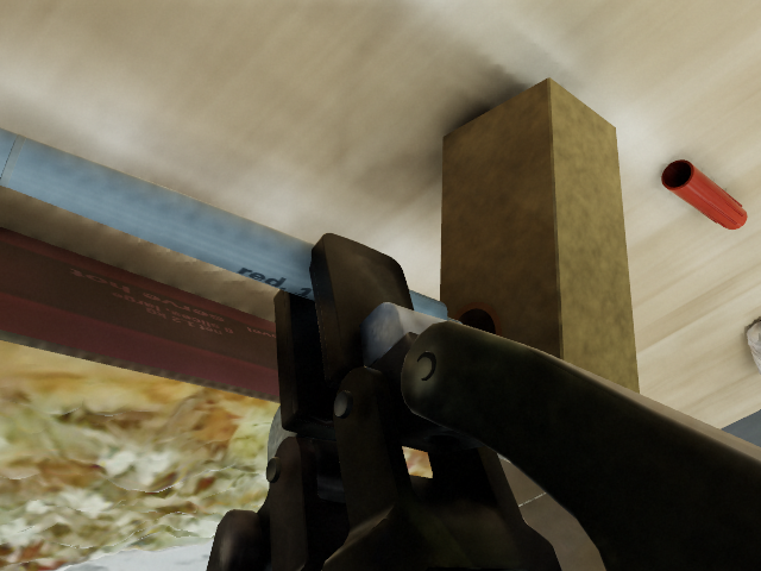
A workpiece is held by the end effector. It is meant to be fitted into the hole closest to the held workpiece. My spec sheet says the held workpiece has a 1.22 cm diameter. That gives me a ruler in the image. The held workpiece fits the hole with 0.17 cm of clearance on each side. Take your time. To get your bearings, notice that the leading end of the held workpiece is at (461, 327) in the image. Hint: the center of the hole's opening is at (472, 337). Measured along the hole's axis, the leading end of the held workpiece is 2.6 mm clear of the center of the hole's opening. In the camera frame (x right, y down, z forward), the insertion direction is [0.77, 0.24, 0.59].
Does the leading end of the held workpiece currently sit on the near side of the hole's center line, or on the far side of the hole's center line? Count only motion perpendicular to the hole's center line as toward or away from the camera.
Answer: far side

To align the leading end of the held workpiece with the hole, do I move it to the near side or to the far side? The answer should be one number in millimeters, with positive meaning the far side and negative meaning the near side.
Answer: -2.3

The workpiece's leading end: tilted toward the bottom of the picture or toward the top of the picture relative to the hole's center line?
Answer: down

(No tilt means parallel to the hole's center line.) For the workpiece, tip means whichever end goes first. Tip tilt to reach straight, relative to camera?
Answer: 4° away from the camera.

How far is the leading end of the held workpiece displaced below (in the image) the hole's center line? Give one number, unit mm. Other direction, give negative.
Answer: -1.8

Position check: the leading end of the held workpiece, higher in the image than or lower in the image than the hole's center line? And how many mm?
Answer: 1.8 mm higher

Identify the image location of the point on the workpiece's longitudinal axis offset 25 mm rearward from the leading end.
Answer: (388, 300)

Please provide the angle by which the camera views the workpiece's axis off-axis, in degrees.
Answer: 49

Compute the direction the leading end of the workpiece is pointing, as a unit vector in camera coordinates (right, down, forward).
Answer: [0.79, 0.30, 0.53]

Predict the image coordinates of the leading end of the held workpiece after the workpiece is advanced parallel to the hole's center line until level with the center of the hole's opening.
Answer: (468, 329)
